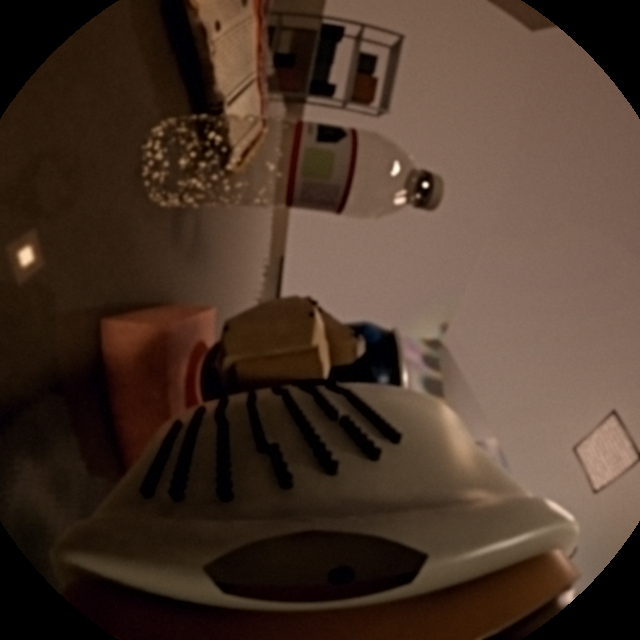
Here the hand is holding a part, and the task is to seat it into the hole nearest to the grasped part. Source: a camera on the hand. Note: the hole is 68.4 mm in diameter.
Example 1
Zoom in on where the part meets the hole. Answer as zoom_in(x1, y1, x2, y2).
zoom_in(180, 220, 500, 540)
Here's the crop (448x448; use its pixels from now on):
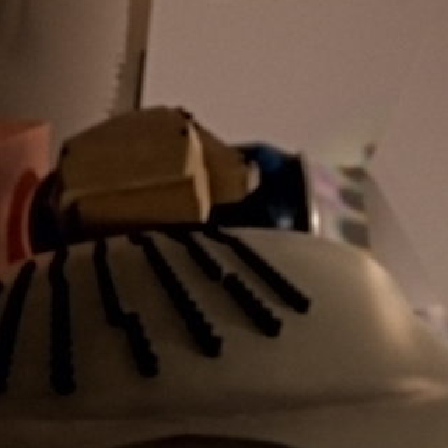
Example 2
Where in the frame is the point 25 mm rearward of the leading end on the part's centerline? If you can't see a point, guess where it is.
[97, 229]
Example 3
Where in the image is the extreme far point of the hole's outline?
[42, 232]
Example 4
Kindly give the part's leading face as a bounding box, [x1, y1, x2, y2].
[20, 176, 83, 282]
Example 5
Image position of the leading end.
[55, 229]
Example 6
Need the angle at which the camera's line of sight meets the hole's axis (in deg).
74
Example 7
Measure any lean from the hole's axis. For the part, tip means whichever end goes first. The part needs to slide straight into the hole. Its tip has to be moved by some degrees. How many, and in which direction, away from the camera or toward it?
24 degrees, toward the camera.
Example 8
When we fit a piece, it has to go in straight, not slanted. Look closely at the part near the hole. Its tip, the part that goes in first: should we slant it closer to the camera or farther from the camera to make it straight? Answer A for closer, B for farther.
A
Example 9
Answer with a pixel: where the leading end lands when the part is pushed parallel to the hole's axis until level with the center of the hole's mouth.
[21, 225]
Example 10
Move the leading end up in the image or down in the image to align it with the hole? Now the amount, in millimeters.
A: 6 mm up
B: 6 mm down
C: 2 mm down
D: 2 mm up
C
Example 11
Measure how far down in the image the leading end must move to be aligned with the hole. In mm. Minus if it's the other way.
2
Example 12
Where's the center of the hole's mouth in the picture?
[27, 230]
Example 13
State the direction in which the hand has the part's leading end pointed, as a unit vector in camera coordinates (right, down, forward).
[-0.97, 0.12, 0.23]
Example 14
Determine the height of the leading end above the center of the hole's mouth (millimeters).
19
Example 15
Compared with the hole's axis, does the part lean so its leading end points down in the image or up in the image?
down
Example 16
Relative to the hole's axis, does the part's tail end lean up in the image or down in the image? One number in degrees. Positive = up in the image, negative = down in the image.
5
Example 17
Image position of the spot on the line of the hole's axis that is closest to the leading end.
[60, 234]
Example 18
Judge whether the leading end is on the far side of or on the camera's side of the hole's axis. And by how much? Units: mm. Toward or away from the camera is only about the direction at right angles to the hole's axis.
Unclear from this view: somewhere between 22 mm to the camera's side and 10 mm to the camera's side. I'd look again from closer, or from another side.
